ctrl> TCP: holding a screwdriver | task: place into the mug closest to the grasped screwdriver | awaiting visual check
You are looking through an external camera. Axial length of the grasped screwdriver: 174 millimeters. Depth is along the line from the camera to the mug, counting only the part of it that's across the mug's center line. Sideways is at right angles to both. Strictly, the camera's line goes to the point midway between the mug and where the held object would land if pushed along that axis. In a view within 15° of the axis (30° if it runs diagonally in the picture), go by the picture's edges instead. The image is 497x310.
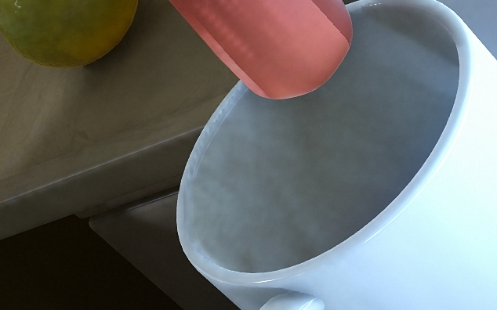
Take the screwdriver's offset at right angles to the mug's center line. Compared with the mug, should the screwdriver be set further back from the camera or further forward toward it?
Further forward
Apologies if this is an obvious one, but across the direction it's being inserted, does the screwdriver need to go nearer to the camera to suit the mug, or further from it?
nearer
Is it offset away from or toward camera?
Away
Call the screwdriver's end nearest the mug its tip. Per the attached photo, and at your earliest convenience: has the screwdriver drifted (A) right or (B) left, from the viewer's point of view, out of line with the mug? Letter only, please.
A
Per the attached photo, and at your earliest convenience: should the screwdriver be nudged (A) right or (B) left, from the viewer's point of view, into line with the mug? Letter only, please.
B
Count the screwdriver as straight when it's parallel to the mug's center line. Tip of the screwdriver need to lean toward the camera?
Yes
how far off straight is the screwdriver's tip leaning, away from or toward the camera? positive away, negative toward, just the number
+9°
